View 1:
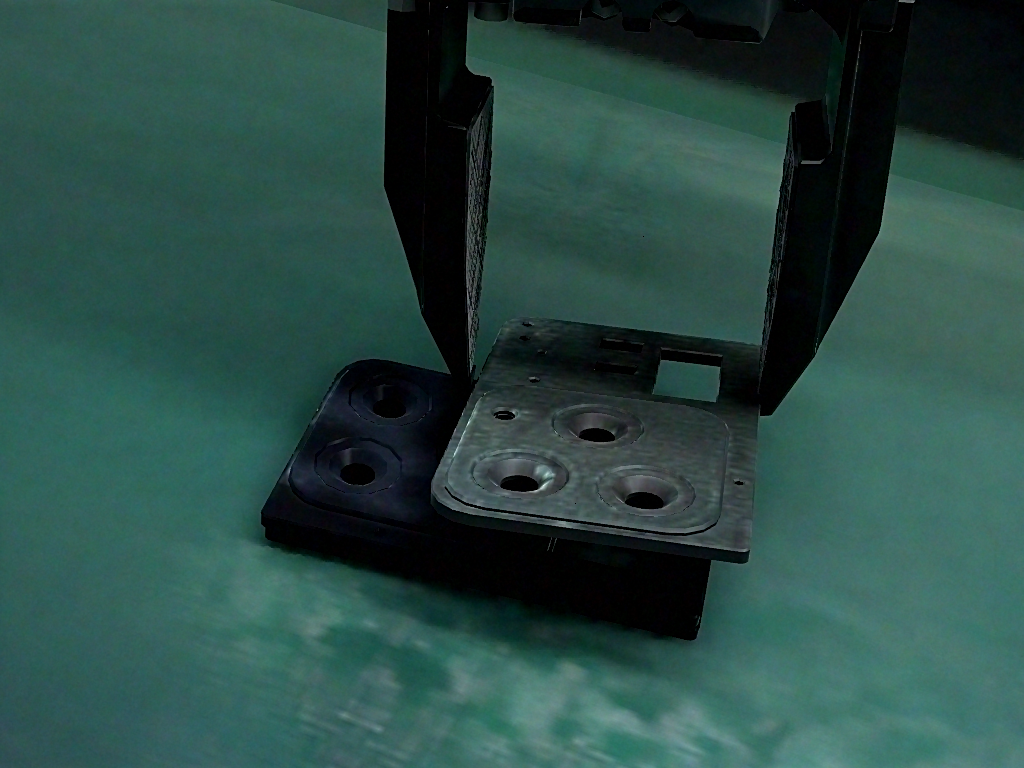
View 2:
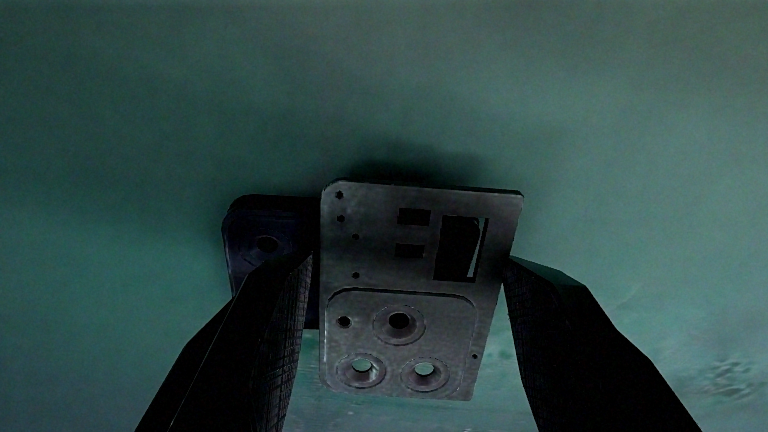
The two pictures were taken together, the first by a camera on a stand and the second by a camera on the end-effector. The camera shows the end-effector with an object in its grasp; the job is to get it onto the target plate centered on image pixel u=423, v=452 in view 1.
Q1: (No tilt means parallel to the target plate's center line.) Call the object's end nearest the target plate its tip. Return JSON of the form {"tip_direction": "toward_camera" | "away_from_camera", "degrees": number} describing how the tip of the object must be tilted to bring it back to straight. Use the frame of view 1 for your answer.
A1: {"tip_direction": "away_from_camera", "degrees": 9}
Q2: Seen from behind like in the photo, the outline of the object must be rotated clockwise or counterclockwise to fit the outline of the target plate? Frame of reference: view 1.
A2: clockwise
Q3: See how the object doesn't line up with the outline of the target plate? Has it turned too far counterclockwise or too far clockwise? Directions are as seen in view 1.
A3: counterclockwise
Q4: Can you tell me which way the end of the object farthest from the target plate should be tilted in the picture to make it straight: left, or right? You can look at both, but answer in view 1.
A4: Right
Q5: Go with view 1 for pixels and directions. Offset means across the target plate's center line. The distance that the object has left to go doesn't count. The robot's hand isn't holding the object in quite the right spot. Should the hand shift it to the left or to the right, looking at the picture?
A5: It should shift it to the left.
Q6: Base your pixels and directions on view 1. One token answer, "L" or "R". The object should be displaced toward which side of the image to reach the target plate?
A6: L
